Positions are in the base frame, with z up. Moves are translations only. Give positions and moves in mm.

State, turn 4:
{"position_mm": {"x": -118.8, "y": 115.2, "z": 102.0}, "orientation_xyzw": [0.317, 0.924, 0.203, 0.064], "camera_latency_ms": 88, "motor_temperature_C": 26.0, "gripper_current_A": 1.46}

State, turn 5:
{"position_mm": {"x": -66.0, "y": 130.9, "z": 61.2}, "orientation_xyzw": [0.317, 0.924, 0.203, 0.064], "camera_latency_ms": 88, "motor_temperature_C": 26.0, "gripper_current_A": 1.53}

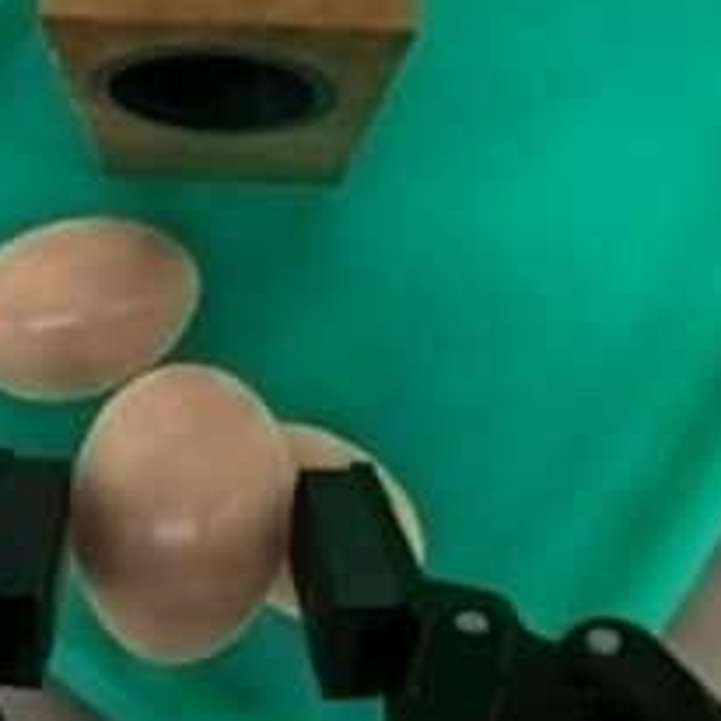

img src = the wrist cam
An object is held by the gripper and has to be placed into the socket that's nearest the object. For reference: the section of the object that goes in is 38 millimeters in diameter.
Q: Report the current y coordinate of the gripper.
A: 130.9
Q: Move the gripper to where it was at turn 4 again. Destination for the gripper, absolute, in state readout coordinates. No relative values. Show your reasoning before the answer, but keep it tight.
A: Now at {"x": -66.0, "y": 130.9, "z": 61.2}
Move by {"x": -52.8, "y": -15.7, "z": 40.8}
x: -66.0 - 52.8 = -118.8
y: 130.9 - 15.7 = 115.2
z: 61.2 + 40.8 = 102.0
So: {"x": -118.8, "y": 115.2, "z": 102.0}
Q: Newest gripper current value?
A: 1.53 A
